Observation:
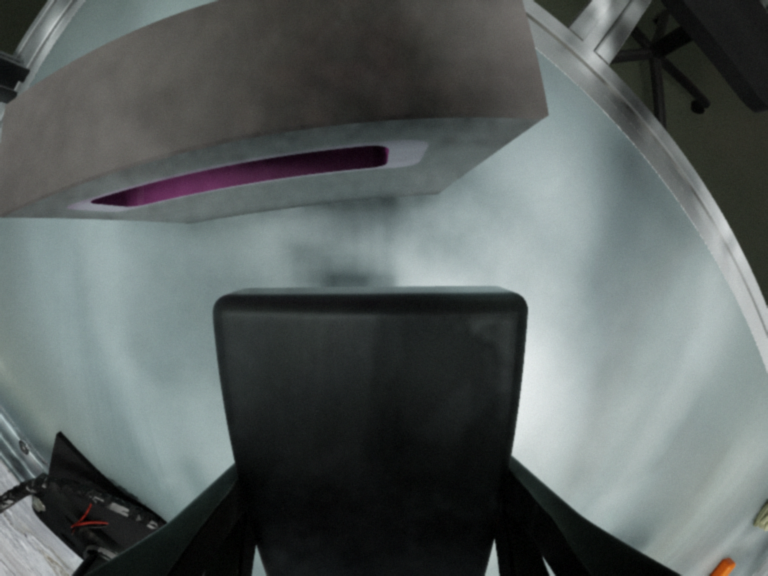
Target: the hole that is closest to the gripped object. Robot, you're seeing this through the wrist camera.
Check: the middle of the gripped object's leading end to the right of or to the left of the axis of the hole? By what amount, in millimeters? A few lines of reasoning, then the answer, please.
Leading end at (369, 289), hole at (227, 177)
Gap along the axis ≈ 27.8 mm
Pushed straight in, it lands at (357, 163)
Its miss has a component of 132.2 px to the right
Scale that way ≈ 4.61 px/mm
Offset = 132.2 / 4.61 = 28.7 mm
So: 28.7 mm right
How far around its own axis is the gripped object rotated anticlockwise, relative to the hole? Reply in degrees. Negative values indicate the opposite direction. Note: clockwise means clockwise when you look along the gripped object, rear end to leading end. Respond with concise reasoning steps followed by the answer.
Across its leading end, its midline runs from (225, 291) to (514, 288)
Matched to the hole, that would run from (226, 290) to (514, 288)
So it's rolled about 0°
So: 0
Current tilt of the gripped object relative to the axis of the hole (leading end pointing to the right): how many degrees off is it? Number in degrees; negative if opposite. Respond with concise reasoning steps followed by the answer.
Leading end at (369, 289)
50 mm back along its center line: (372, 479)
If it were straight, that would be at (388, 477)
The difference has a component of 15.4 px to the left
At about 3.78 px/mm, that's 15.4 / 3.78 = 4.1 mm
Its rear end leans asin(4.1 / 50) = 5° that way, so its leading end points to the right
So: 5
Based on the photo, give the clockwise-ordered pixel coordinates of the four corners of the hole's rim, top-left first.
(83, 202), (389, 144), (386, 166), (133, 207)
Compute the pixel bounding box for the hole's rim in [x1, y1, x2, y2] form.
[83, 144, 389, 207]
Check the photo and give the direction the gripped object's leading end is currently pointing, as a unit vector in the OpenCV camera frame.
[-0.01, -0.99, -0.13]
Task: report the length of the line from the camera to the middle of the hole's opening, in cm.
8.2 cm
